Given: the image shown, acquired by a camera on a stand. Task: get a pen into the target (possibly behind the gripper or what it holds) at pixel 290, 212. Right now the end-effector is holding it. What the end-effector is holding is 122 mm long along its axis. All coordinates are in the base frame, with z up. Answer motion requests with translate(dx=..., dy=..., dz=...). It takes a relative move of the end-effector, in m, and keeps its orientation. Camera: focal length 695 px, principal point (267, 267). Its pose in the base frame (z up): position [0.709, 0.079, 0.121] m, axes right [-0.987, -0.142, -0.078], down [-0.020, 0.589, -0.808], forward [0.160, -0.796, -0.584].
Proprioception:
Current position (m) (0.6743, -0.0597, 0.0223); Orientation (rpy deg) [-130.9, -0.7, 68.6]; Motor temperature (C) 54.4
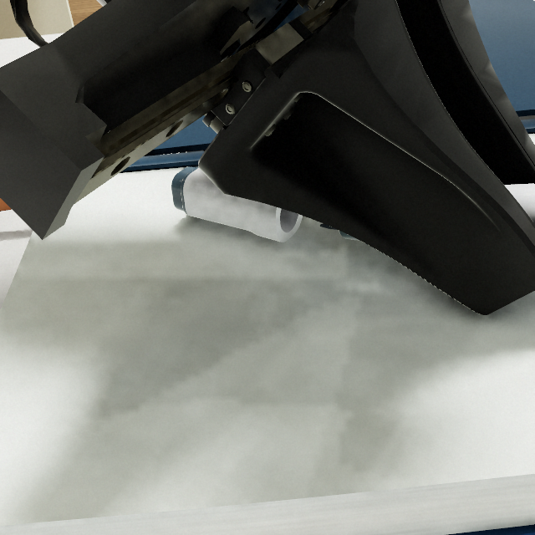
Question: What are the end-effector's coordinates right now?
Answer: (0.6743, -0.0597, 0.0223)
